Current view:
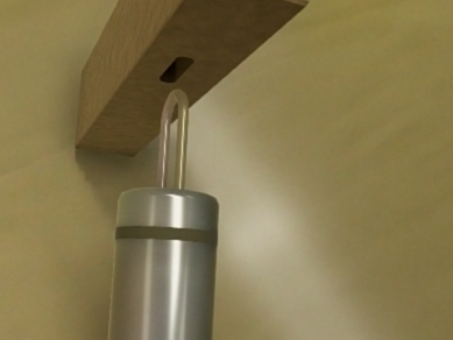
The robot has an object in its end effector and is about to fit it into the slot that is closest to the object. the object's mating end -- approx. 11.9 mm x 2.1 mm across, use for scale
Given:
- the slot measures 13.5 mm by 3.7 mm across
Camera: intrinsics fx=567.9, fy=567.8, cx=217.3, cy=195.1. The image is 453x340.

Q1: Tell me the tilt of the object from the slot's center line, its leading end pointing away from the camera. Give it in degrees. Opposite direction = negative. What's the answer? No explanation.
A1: -5

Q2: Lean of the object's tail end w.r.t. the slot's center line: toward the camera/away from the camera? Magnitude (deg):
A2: away, 5 deg

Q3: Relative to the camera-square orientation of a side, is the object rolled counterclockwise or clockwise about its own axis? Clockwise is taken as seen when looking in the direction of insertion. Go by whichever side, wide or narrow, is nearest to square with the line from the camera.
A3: clockwise

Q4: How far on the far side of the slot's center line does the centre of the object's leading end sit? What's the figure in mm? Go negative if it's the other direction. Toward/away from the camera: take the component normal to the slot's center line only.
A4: -4.4

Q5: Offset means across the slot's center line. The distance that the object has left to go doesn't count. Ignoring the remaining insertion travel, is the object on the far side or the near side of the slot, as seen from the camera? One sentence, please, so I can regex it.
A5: It is on the near side.

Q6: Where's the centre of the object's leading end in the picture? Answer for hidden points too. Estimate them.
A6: (176, 90)

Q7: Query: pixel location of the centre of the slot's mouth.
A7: (175, 70)

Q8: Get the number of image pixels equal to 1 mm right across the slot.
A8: 4.9

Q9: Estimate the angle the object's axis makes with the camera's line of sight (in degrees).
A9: 72 deg

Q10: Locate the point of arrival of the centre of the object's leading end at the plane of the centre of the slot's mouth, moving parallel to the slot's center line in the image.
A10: (177, 61)

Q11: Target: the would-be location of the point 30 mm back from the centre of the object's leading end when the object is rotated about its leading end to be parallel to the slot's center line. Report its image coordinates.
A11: (167, 242)

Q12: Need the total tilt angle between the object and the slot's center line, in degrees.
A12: 5 deg
